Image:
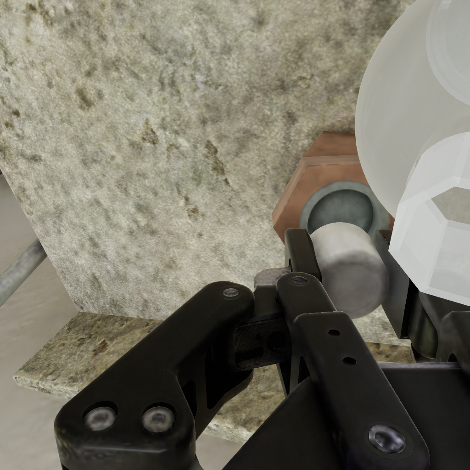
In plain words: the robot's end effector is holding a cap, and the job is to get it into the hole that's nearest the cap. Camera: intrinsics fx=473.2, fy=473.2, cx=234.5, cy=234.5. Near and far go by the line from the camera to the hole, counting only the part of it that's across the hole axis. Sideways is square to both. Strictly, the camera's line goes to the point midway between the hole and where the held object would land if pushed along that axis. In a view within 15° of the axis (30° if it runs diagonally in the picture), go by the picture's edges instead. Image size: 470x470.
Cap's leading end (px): [337, 255]
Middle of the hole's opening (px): [344, 225]
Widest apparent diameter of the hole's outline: 75 px
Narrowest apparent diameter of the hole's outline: 69 px
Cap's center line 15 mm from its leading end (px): [344, 274]
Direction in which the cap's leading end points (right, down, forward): [0.04, -0.39, 0.92]
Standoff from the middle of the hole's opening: 23.4 mm
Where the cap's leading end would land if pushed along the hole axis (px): [328, 237]
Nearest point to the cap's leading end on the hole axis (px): [355, 242]

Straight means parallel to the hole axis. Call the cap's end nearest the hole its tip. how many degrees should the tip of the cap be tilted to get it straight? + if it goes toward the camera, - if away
-6°

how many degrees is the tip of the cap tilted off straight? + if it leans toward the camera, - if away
+6°

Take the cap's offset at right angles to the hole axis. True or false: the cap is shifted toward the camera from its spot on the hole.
False

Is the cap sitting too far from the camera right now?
Yes

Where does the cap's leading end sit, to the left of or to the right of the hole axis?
Left
